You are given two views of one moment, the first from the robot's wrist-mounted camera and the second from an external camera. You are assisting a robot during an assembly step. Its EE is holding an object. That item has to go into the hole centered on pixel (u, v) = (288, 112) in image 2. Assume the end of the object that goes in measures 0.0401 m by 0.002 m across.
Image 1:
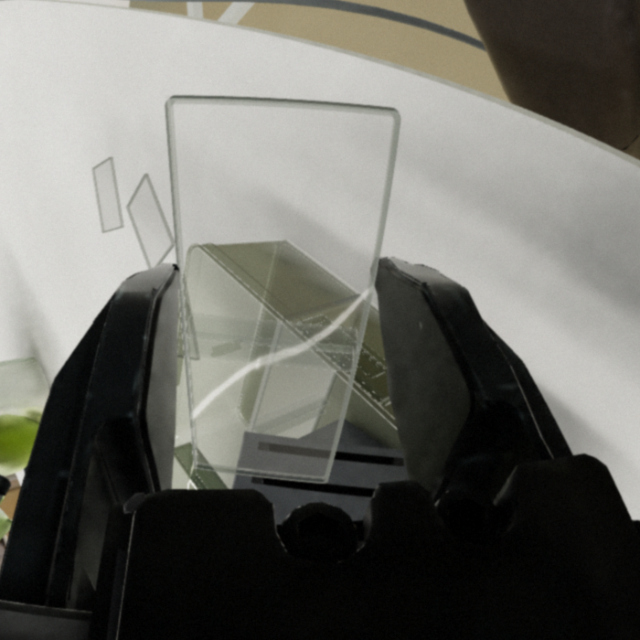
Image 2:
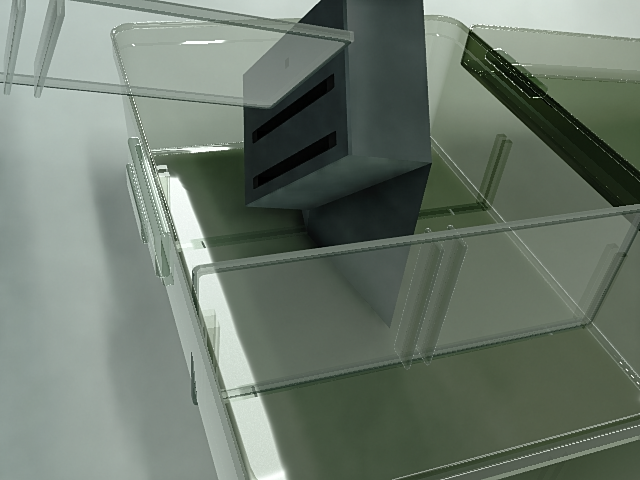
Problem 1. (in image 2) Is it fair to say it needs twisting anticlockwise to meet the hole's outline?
No
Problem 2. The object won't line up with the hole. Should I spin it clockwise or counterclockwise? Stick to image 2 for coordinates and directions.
Spin it 2° clockwise.
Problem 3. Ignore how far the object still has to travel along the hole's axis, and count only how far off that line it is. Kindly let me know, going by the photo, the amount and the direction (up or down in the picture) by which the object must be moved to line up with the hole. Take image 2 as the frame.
Down, 8.8 mm
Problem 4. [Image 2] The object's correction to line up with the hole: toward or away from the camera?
Away
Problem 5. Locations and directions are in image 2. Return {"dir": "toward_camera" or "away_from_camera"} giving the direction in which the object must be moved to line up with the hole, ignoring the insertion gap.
{"dir": "away_from_camera"}
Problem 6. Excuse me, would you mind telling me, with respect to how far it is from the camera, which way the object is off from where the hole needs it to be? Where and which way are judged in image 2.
Too near the camera
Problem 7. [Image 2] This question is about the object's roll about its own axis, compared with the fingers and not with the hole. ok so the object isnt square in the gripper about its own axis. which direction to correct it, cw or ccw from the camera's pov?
ccw
